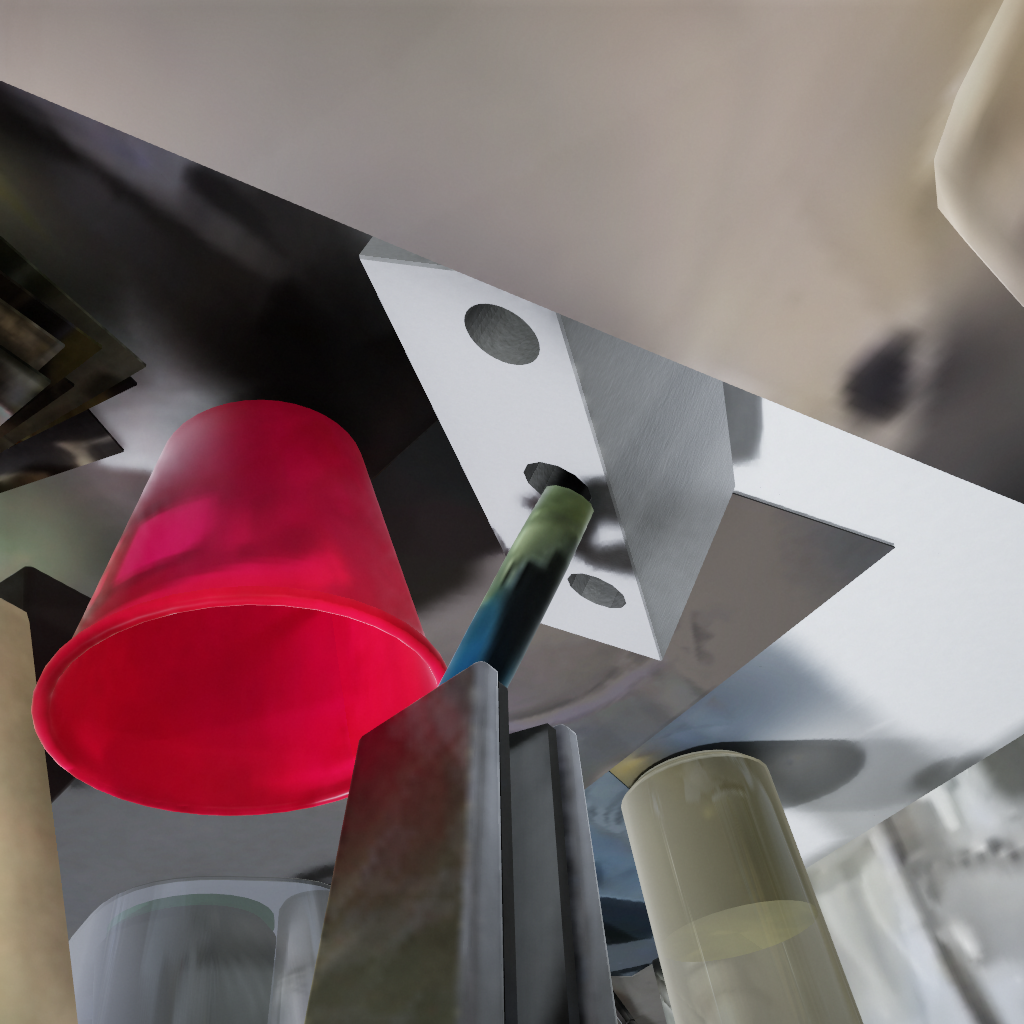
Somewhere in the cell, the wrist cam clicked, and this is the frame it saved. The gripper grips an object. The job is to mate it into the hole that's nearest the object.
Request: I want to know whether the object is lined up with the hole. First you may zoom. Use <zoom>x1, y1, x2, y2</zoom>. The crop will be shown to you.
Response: <zoom>320, 430, 640, 750</zoom>
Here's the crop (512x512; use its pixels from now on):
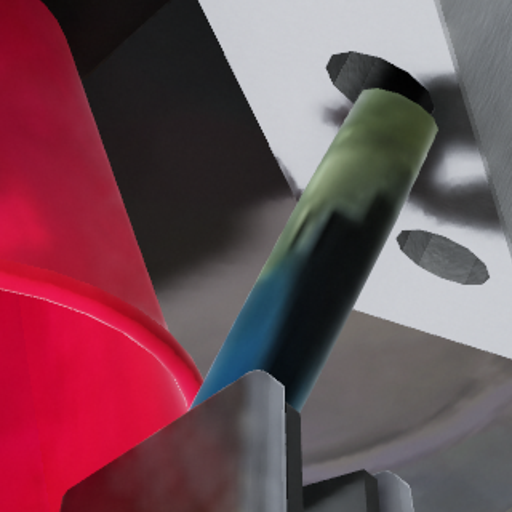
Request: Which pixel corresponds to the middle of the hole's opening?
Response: [379, 88]
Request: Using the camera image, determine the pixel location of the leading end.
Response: [398, 113]
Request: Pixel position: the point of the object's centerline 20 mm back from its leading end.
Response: [318, 265]
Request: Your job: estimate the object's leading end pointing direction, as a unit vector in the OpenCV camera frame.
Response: [0.44, -0.81, 0.39]
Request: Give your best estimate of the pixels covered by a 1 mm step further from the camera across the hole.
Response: 4.3
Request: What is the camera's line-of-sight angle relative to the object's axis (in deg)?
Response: 65
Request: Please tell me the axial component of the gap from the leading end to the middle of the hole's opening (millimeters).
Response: 1.5
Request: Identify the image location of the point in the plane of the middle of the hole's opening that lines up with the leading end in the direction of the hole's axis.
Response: [403, 102]
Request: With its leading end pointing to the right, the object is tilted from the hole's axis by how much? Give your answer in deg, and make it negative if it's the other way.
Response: 0
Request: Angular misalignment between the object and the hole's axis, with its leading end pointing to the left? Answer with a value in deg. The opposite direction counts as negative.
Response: 0
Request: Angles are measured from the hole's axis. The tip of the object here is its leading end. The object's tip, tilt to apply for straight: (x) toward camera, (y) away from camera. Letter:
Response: y
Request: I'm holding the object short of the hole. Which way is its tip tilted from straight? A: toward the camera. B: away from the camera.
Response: A
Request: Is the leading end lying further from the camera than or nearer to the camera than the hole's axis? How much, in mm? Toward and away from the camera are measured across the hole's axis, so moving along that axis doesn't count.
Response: 0.4 mm further
